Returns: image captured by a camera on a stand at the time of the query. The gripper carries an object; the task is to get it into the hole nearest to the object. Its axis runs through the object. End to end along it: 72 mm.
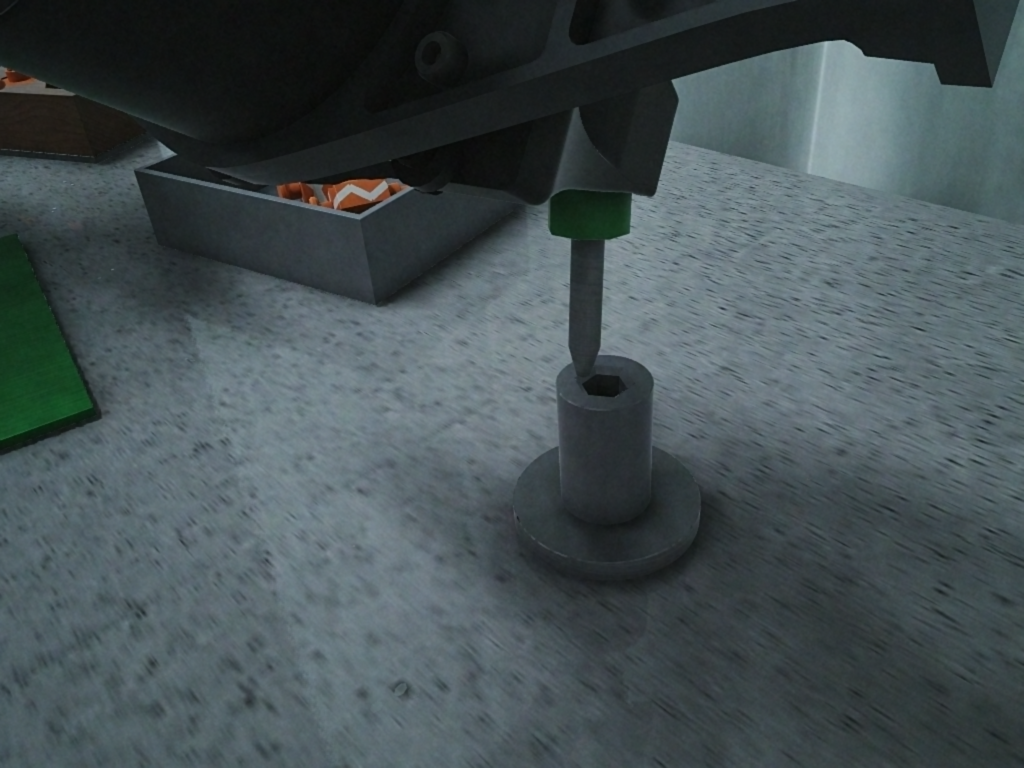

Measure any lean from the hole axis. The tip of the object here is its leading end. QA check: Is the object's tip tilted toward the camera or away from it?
The tip is tilted 12° toward the camera.
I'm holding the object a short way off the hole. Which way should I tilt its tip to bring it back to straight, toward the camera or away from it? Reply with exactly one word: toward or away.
away
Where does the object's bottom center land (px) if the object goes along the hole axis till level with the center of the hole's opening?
(583, 388)
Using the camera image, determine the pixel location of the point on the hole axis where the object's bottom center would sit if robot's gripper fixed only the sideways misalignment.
(604, 367)
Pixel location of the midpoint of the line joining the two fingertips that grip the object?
(617, 142)
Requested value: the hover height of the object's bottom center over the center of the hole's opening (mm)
3
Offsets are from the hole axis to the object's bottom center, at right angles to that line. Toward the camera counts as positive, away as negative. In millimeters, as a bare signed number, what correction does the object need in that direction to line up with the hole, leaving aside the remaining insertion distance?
-3
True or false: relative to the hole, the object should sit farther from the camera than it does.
True
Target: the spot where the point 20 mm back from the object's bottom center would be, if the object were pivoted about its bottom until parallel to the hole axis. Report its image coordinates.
(581, 295)
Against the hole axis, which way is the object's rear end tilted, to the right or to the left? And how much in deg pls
3° right
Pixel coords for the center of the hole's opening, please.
(604, 380)
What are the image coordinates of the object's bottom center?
(583, 375)
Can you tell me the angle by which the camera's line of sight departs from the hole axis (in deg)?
56
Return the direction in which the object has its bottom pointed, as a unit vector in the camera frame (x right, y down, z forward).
[0.00, 0.92, 0.39]
